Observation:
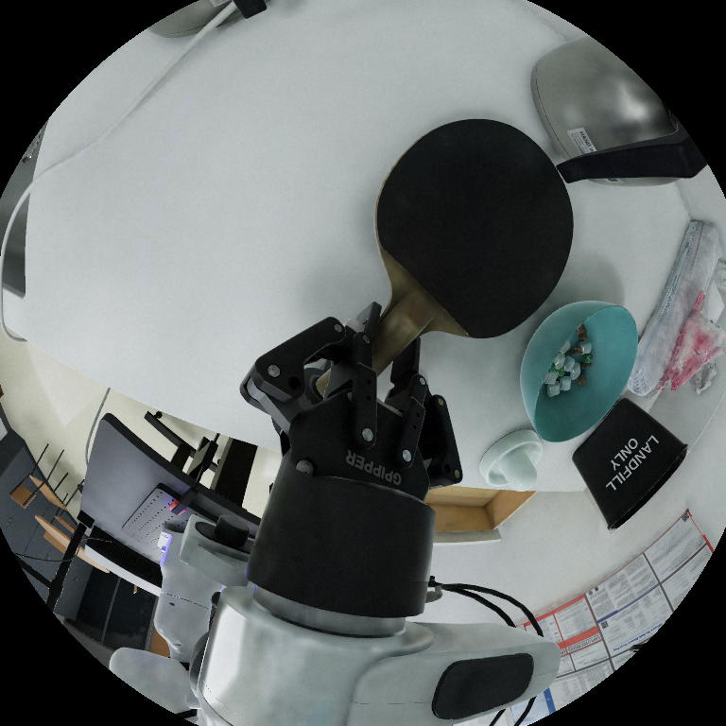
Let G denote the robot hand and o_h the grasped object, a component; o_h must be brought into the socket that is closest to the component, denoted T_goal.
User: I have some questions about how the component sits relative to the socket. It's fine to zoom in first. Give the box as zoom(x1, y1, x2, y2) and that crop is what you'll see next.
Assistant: zoom(270, 270, 460, 460)
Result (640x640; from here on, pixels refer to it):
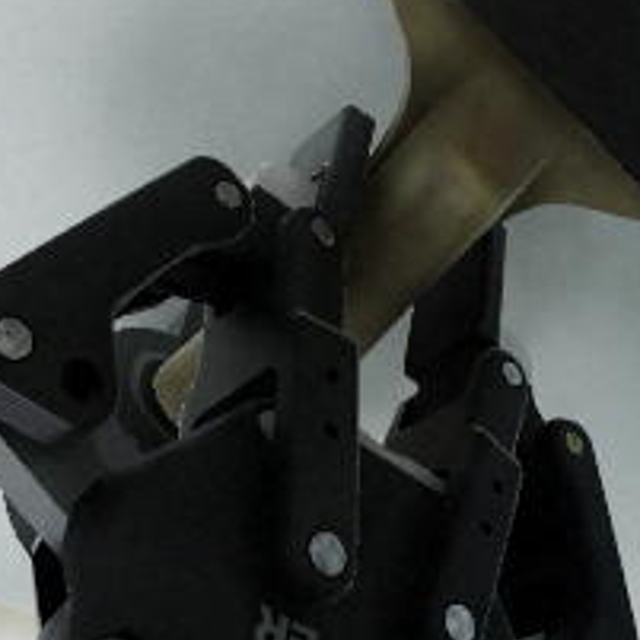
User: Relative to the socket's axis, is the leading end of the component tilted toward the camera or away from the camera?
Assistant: Toward
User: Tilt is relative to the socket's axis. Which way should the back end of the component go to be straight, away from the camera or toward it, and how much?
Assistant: Toward the camera, 3 degrees.
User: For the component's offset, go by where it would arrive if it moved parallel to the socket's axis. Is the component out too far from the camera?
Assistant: No
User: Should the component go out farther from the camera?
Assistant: Yes
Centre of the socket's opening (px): x=206, y=418
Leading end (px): x=210, y=424
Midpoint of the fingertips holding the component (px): x=400, y=187
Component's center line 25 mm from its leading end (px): x=283, y=346
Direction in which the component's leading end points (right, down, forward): [-0.66, 0.71, 0.26]
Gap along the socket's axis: 3.6 mm
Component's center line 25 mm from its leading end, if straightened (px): x=281, y=348
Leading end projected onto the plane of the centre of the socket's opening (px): x=200, y=434
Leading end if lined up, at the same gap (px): x=215, y=408
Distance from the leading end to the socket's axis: 7.7 mm
